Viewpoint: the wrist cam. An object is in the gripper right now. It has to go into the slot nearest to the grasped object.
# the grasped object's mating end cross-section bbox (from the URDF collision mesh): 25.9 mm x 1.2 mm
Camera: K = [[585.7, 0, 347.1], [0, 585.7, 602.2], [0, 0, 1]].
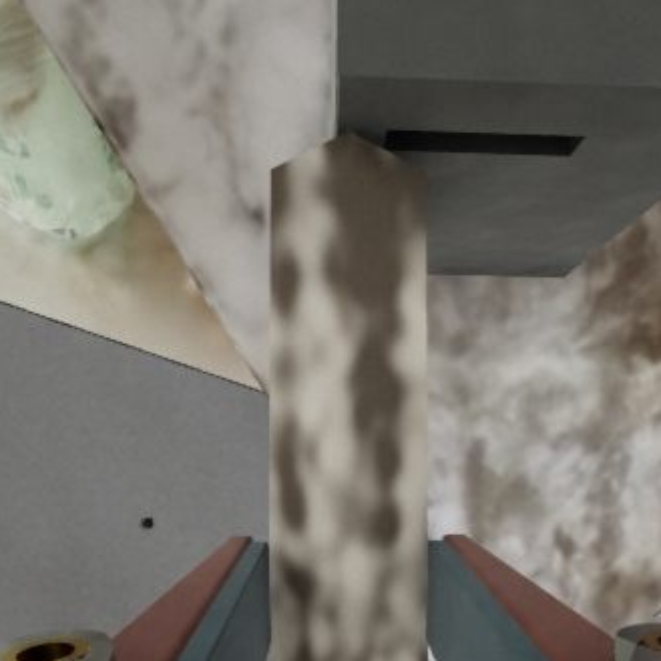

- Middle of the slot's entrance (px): (482, 143)
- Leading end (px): (348, 133)
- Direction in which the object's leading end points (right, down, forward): [0.00, -0.95, -0.30]

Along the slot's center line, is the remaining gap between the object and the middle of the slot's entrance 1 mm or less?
Yes
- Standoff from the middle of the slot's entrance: 0.2 mm
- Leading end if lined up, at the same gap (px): (481, 144)
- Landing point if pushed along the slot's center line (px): (348, 131)

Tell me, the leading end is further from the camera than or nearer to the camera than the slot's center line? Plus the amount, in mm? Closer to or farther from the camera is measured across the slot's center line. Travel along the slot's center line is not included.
4.8 mm nearer

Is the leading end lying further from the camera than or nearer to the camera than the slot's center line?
Nearer

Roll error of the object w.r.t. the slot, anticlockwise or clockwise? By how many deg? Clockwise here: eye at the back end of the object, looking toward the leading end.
1.0° anticlockwise

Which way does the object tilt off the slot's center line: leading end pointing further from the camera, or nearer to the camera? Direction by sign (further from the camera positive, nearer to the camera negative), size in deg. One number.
-4.7
